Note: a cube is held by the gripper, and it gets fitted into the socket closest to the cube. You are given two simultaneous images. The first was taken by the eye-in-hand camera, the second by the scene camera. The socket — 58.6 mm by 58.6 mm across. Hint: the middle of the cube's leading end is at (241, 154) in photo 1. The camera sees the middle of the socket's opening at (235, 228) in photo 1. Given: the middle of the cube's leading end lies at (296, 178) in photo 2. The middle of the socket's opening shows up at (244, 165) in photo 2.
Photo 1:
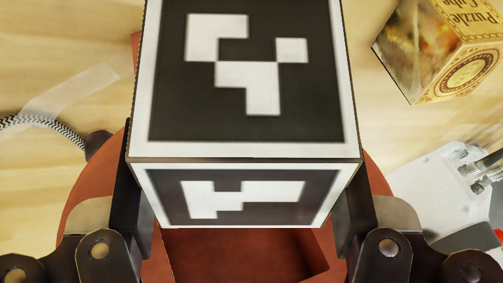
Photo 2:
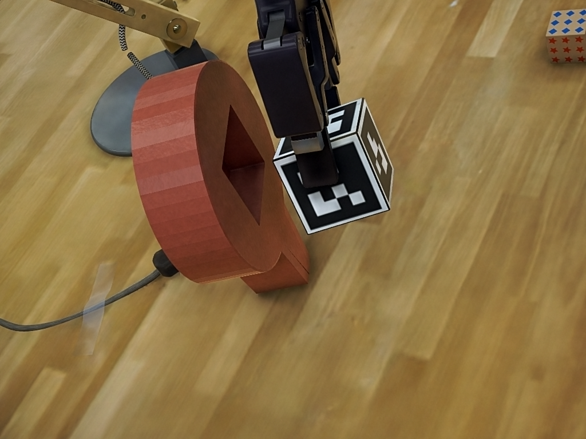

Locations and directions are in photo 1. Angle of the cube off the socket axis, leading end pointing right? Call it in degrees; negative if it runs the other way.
1.1
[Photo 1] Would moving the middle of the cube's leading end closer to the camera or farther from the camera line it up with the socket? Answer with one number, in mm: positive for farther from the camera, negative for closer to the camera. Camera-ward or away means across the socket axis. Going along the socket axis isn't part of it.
-17.4
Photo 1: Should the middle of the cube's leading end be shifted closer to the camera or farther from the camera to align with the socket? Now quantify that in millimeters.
closer, 17.4 mm
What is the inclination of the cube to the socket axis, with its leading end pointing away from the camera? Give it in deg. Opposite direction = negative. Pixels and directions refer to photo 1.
4.5
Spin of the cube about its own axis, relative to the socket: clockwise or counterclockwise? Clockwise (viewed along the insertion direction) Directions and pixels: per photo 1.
clockwise
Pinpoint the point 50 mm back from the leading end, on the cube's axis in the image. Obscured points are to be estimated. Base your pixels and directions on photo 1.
(244, 77)
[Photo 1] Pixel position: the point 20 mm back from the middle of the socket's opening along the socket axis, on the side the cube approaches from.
(237, 208)
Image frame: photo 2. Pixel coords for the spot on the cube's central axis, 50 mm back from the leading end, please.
(367, 155)
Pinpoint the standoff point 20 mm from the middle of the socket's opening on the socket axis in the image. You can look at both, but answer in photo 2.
(272, 158)
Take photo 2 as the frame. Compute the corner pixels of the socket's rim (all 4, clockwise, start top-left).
(230, 103), (265, 162), (259, 226), (221, 169)
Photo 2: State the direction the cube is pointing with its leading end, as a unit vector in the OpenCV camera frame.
[-0.91, 0.28, 0.32]
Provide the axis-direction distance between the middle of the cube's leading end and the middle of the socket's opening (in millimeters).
30.4 mm
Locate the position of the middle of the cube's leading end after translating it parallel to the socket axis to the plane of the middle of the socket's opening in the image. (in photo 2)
(253, 188)
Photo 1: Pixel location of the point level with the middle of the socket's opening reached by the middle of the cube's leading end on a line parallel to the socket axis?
(238, 189)
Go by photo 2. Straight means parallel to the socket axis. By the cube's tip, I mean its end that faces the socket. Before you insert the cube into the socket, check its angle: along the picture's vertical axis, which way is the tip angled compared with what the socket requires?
Down
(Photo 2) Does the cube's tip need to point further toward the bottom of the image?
No
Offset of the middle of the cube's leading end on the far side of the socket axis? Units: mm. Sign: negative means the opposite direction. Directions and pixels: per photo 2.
5.8
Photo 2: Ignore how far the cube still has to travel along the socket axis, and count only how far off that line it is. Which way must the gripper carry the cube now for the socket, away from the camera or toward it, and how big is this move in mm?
Toward the camera, 5.8 mm.
